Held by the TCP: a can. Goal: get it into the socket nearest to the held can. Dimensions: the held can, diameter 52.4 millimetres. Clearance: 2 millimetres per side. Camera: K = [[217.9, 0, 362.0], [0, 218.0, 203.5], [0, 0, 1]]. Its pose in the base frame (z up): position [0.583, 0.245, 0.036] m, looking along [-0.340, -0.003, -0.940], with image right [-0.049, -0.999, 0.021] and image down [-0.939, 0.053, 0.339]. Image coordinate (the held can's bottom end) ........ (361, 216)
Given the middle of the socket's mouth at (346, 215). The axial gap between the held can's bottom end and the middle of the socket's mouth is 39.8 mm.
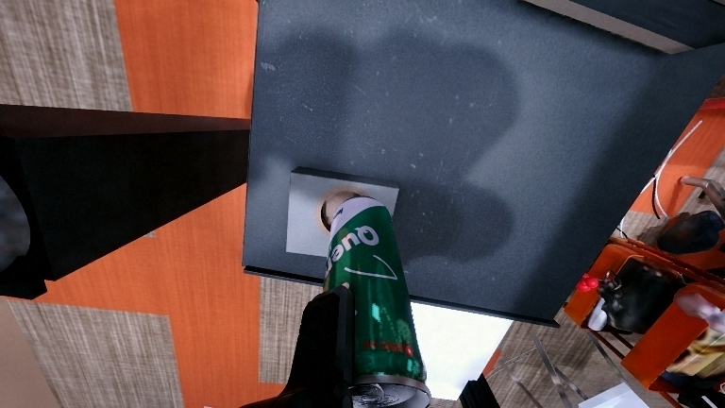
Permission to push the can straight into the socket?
Not yet. Tilt the can's tail end 14 degrees toward the camera, pivoting on its leading end. Move the can 15.5 mm left and 16.0 mm away from the camera. Then guide it straight in.
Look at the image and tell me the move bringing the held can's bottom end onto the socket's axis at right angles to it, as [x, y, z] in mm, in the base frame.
[-14.2, 17.2, 0.0]
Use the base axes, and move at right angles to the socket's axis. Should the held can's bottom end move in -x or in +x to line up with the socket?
-x
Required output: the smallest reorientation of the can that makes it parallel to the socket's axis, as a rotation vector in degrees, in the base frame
[0, 14, 0]
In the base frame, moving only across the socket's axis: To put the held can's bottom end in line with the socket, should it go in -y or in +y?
+y
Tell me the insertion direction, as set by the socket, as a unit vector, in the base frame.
[0.00, 0.00, -1.00]
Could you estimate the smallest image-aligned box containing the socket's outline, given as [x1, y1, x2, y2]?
[320, 191, 371, 237]
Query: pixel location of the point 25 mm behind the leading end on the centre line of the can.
(362, 234)
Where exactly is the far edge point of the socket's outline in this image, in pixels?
(345, 237)
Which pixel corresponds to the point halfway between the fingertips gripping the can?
(363, 327)
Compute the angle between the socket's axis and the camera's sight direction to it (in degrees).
23 degrees
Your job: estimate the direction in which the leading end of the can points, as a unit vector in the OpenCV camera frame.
[-0.03, -0.55, 0.83]
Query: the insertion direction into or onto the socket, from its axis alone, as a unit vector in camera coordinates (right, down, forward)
[-0.02, -0.34, 0.94]
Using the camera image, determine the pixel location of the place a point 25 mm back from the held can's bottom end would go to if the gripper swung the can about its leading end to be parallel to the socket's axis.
(361, 228)
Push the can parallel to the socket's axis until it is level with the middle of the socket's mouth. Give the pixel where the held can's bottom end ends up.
(360, 202)
